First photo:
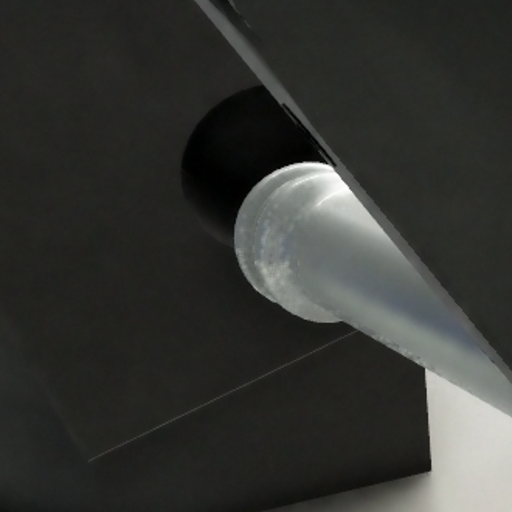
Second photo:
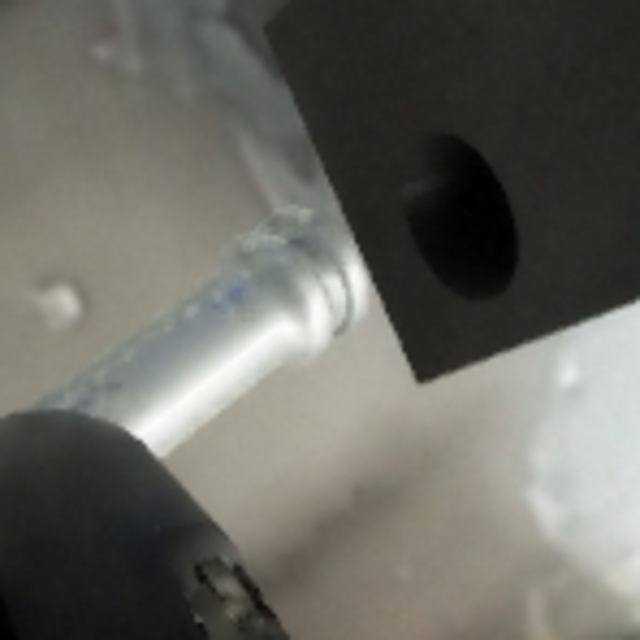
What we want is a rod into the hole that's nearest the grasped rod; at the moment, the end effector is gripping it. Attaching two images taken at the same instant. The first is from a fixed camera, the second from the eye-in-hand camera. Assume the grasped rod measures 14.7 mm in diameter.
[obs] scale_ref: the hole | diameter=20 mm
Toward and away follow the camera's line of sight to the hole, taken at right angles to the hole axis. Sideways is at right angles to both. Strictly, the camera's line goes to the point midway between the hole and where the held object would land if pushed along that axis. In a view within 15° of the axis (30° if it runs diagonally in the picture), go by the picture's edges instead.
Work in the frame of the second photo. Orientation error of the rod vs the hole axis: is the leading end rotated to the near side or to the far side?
Far side
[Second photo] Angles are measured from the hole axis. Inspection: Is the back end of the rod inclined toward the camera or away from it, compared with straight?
The back end is inclined 6° toward the camera.
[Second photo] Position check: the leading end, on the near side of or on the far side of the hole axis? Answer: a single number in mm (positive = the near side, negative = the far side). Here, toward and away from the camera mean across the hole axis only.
0.0
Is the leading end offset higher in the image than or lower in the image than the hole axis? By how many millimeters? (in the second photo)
Higher, 0.4 mm
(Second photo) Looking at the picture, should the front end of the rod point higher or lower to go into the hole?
lower
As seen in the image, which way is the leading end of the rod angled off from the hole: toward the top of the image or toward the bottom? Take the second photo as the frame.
top
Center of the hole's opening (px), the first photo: (270, 170)
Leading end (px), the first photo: (300, 232)
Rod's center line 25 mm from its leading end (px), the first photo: (405, 282)
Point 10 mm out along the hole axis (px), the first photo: (287, 201)
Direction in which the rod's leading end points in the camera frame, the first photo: [-0.14, -0.15, 0.98]
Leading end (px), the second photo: (320, 263)
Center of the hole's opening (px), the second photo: (456, 216)
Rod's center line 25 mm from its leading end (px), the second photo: (150, 390)
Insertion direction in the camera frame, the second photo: [0.85, -0.23, 0.48]
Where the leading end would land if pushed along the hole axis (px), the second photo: (454, 213)
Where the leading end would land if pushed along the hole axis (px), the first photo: (267, 171)
